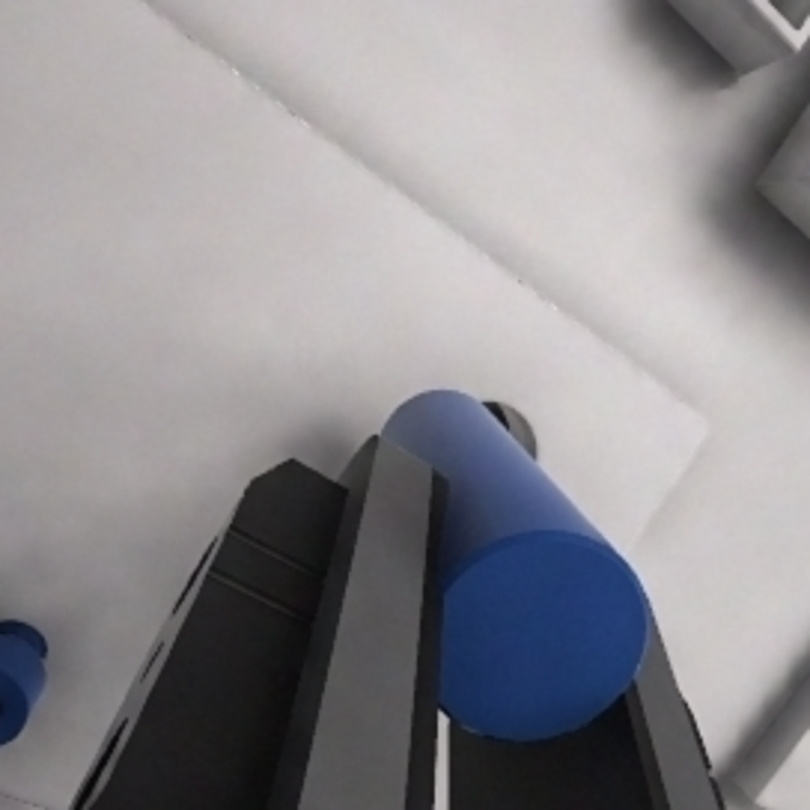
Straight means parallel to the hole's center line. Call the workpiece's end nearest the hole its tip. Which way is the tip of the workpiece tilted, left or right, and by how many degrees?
Right, 5 degrees
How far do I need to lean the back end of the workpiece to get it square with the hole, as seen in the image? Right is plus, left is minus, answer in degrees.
5°
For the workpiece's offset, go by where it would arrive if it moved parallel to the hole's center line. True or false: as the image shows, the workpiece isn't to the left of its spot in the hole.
False
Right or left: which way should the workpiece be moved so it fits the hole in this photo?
right
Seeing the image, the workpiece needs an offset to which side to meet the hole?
The right
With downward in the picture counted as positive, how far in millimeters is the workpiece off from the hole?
-4.8 mm
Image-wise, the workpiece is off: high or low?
High
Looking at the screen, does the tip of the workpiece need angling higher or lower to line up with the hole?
Lower
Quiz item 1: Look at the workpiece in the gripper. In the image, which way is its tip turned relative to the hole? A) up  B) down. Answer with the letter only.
A
